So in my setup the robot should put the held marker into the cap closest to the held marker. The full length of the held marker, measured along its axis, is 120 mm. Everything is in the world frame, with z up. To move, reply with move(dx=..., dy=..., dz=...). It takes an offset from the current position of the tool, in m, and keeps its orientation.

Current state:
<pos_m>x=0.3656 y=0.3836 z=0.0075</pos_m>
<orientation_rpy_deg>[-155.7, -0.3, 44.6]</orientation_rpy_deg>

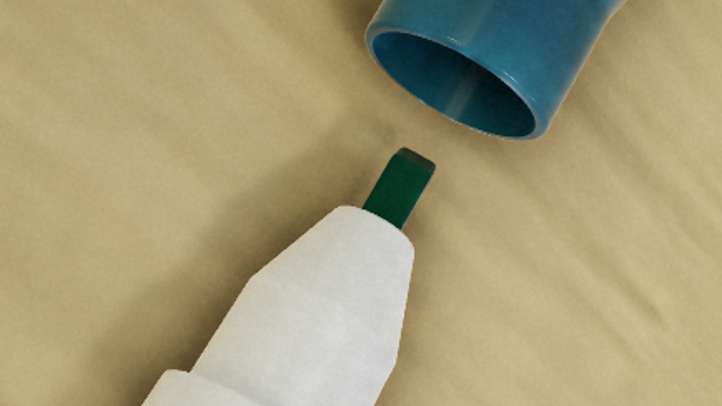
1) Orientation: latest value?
[-155.7, -0.3, 44.6]
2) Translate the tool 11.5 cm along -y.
move(dx=0.0000, dy=-0.1150, dz=0.0000)
